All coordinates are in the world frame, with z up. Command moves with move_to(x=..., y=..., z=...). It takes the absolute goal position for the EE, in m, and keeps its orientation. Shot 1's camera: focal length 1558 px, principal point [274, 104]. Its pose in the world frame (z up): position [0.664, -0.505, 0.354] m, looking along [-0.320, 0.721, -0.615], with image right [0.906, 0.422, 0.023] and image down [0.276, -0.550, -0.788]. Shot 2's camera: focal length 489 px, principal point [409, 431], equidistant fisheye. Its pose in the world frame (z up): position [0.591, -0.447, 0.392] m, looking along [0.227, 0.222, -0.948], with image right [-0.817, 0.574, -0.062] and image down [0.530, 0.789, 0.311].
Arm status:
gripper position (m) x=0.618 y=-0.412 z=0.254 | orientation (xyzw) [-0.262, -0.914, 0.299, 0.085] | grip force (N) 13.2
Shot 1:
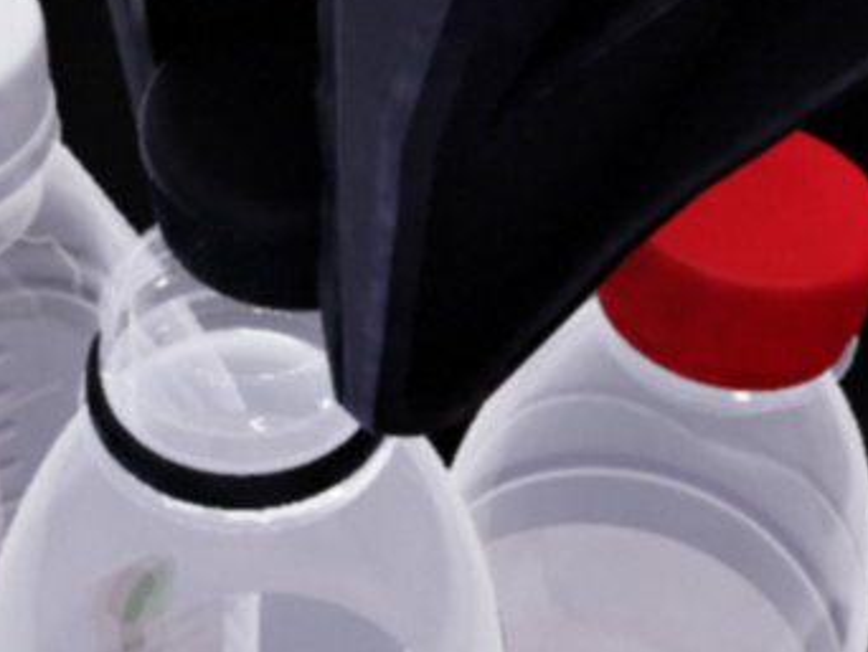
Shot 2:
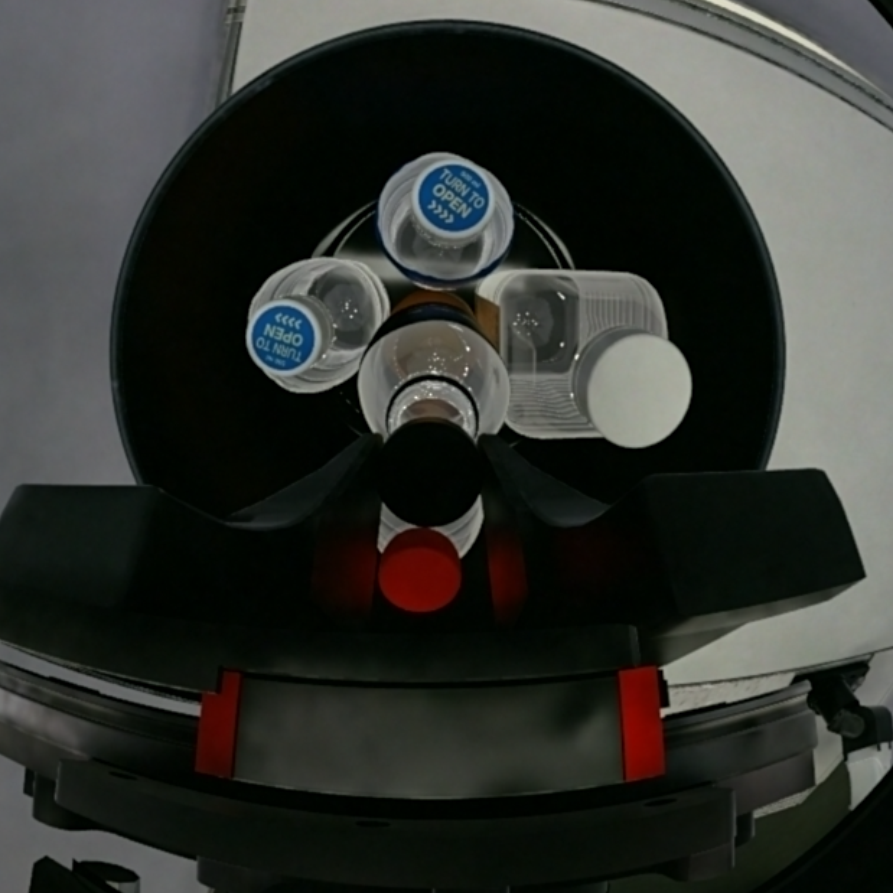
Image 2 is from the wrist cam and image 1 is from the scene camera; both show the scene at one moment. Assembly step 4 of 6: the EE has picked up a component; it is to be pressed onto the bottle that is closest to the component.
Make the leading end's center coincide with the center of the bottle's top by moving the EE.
move_to(x=0.614, y=-0.418, z=0.245)
